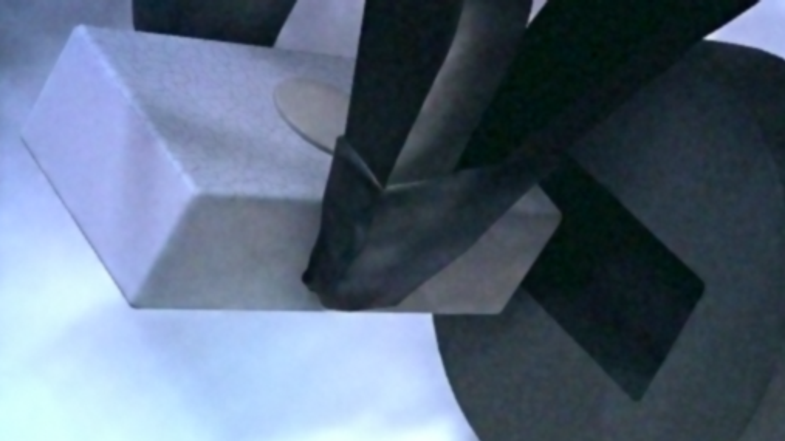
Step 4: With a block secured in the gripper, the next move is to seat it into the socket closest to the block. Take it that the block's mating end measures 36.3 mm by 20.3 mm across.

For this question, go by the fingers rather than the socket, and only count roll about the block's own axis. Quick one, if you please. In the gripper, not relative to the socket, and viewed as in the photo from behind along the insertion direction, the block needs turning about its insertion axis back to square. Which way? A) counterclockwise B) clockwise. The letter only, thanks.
A

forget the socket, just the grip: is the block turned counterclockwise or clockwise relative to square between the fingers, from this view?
clockwise

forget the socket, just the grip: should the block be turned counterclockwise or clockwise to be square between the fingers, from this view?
counterclockwise

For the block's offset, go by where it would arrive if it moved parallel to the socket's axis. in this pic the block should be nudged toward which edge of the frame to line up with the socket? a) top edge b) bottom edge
b

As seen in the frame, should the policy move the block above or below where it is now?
Below

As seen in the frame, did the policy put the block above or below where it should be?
Above

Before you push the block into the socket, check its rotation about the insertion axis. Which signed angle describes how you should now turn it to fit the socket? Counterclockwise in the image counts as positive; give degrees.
+6°

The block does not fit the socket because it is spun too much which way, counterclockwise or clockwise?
clockwise

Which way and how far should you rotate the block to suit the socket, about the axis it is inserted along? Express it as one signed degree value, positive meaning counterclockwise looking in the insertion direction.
+6°

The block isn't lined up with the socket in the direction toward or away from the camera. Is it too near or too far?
Too far

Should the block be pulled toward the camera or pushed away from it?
pulled

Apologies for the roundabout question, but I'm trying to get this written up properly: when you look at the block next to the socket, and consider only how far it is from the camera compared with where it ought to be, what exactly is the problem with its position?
It's too far from the camera
